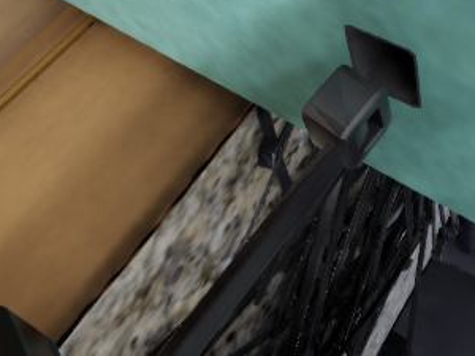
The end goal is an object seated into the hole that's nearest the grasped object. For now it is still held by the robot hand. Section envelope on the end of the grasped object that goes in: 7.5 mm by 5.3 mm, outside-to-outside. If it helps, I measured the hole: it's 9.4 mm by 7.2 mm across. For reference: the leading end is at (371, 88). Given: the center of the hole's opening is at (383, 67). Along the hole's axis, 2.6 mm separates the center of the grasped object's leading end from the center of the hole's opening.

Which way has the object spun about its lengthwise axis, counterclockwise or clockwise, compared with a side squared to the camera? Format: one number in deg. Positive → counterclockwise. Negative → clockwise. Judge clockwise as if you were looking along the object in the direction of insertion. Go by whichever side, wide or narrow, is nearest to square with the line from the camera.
23
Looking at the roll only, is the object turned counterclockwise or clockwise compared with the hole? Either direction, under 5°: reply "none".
none
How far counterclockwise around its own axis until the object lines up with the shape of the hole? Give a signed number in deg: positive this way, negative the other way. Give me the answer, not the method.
1
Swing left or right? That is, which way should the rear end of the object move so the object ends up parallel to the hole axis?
right
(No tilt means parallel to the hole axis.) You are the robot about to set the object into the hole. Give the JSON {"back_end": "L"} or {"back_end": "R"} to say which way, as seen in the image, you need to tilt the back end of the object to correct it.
{"back_end": "R"}
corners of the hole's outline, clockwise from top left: (345, 25), (413, 53), (418, 107), (357, 79)
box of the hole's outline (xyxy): [345, 25, 418, 107]
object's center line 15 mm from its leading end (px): (273, 215)
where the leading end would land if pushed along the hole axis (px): (384, 68)
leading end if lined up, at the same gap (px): (369, 87)
